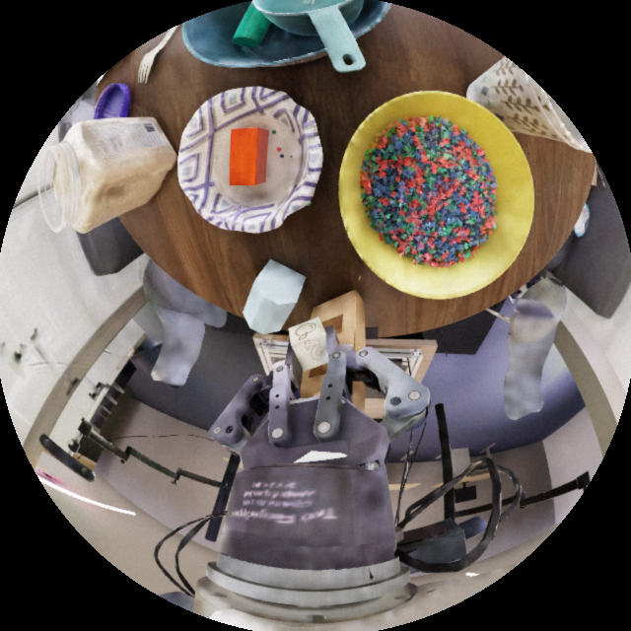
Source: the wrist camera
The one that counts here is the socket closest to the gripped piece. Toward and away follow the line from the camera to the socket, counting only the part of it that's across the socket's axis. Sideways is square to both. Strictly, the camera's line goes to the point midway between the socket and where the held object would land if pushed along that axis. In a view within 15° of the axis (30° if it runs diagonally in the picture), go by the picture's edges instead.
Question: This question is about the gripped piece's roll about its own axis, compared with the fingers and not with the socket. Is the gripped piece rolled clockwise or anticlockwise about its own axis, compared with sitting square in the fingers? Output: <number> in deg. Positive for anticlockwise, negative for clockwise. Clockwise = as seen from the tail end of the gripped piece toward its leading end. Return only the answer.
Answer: 11.3
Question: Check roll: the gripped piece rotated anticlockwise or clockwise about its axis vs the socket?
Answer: Anticlockwise
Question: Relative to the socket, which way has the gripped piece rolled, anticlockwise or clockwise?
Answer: Anticlockwise
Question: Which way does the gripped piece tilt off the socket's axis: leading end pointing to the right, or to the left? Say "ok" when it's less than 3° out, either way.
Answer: Left
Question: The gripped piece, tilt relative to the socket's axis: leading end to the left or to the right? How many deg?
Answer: Left, 14.6°
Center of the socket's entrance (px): (324,361)
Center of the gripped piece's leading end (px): (316,356)
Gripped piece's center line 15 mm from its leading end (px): (311,343)
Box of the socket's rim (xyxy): [308, 344, 340, 378]
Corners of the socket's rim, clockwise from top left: (313,353), (340,344), (337,370), (308,378)
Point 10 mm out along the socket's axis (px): (319,355)
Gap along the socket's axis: 12 mm
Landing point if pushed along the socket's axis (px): (323,363)
